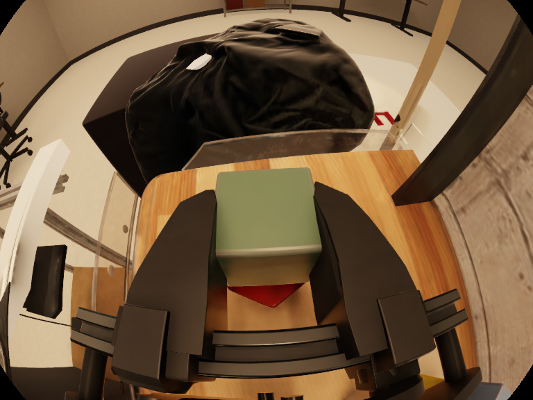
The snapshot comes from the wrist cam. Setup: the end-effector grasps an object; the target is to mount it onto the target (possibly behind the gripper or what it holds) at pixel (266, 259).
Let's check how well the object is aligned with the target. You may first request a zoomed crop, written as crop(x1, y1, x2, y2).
crop(210, 170, 380, 340)
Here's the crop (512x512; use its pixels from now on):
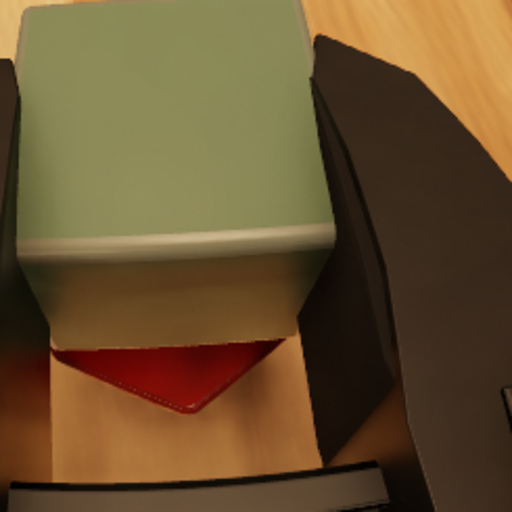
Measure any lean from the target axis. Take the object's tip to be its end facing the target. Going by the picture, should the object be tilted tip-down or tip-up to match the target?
tip-up
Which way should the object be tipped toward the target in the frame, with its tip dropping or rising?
rising
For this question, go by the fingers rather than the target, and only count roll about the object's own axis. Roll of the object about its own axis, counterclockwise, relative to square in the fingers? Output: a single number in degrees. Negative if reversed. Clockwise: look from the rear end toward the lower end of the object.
0
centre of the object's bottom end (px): (170, 238)
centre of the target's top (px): (168, 268)
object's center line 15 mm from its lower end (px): (166, 178)
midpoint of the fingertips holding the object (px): (166, 132)
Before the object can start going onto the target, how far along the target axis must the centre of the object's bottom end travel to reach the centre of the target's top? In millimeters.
Can't tell exactly from nearly end-on: about 10 to 21 mm. A side view would settle it.
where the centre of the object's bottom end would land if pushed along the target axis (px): (172, 265)
